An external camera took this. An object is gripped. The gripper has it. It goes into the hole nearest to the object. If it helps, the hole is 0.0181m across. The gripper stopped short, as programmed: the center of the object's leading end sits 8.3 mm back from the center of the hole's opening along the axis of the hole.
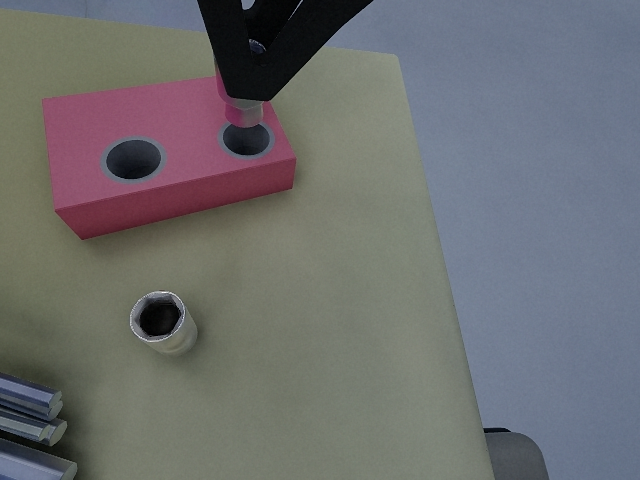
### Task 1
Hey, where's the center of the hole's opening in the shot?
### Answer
[246, 137]

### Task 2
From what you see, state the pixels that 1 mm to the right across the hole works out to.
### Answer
2.6

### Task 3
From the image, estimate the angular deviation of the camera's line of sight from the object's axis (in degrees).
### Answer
46.9°

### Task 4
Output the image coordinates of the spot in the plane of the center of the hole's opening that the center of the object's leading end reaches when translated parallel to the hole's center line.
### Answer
[244, 130]

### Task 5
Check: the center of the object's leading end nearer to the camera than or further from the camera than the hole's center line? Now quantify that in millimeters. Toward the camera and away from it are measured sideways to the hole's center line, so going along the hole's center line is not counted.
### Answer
Further, 4.0 mm

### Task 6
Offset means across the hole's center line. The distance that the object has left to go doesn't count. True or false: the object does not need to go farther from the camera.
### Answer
True

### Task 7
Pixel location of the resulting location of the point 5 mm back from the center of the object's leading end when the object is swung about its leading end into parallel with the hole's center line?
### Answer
[243, 103]

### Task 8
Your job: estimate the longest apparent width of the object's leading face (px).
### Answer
39 px

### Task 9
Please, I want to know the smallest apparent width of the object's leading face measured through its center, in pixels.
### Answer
27 px

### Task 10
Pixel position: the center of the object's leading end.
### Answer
[244, 114]

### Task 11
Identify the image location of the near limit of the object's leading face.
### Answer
[244, 128]

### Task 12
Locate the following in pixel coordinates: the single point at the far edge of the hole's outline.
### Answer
[245, 120]

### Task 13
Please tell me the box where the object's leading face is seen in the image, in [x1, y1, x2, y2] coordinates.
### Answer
[224, 100, 263, 127]

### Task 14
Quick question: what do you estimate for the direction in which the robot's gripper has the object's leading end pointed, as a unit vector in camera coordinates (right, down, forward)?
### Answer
[-0.15, 0.46, 0.87]
